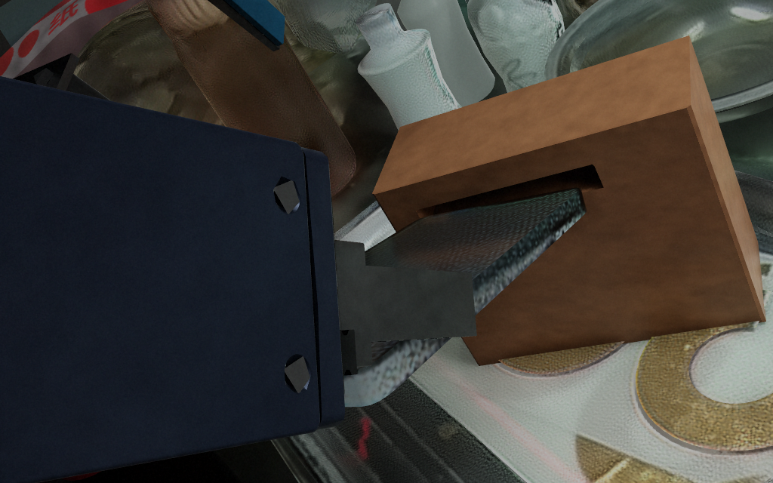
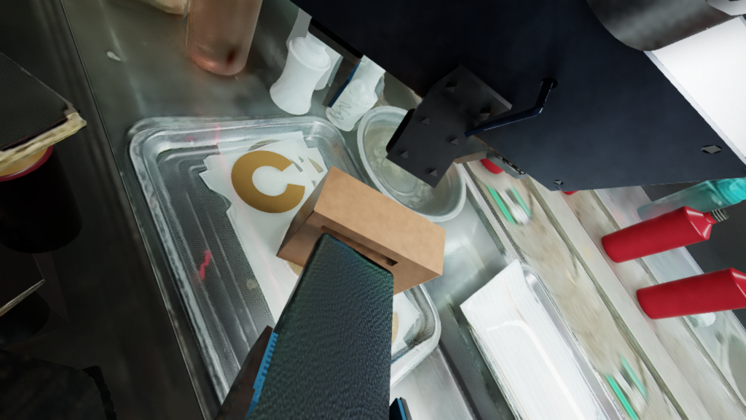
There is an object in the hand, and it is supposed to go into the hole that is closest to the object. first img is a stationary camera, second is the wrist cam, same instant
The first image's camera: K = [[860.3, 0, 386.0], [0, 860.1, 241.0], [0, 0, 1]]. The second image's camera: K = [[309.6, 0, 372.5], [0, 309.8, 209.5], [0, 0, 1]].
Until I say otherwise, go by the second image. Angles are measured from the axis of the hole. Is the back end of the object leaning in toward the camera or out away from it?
toward

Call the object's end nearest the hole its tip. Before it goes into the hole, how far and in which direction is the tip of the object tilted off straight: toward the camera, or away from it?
25° away from the camera
